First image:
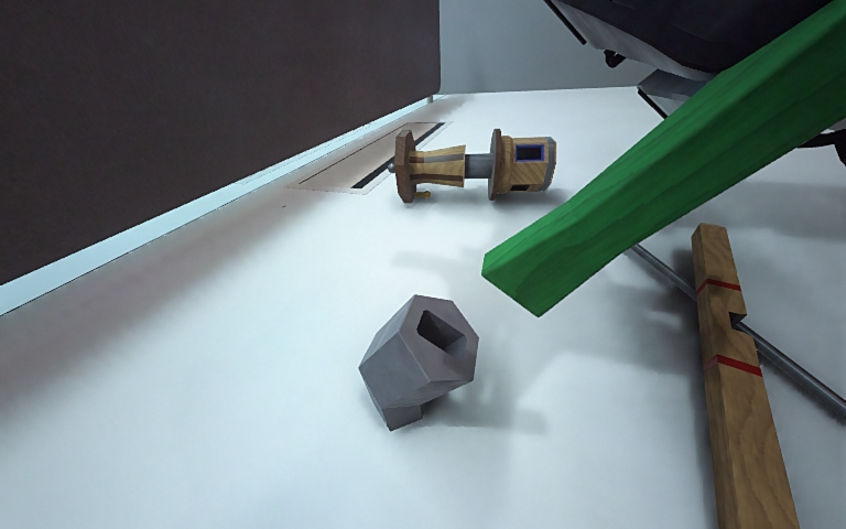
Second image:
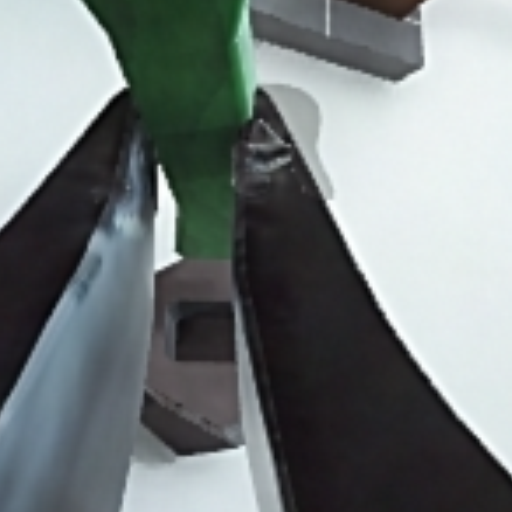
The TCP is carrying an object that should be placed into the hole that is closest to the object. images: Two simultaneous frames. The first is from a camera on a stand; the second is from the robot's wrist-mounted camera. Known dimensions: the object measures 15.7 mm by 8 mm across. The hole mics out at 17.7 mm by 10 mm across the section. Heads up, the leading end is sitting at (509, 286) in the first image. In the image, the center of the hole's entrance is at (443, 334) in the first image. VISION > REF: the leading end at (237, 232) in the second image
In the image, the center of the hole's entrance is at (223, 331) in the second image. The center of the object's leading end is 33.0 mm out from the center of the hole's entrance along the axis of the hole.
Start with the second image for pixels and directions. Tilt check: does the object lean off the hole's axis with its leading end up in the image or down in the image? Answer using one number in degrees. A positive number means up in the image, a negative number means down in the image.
1
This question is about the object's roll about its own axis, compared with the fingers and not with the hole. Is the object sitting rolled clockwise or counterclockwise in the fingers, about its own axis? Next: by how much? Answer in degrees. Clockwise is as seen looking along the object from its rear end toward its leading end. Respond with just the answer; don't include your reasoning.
1° clockwise
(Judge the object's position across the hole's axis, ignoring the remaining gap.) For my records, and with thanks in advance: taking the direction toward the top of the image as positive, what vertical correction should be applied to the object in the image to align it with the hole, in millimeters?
-7 mm
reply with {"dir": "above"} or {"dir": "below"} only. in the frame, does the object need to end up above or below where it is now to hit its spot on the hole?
{"dir": "below"}
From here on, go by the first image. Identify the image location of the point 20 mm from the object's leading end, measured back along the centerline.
(600, 220)
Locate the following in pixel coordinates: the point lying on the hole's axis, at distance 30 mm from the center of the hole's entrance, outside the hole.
(514, 284)
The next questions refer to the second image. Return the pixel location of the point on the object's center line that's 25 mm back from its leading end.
(220, 172)
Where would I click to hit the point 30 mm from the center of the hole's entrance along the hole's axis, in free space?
(203, 289)
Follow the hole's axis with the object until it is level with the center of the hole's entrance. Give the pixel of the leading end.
(252, 288)
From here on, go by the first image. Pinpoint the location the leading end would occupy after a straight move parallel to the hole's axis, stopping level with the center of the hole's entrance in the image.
(425, 346)
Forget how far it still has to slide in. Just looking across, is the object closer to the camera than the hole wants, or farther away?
closer
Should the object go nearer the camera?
No
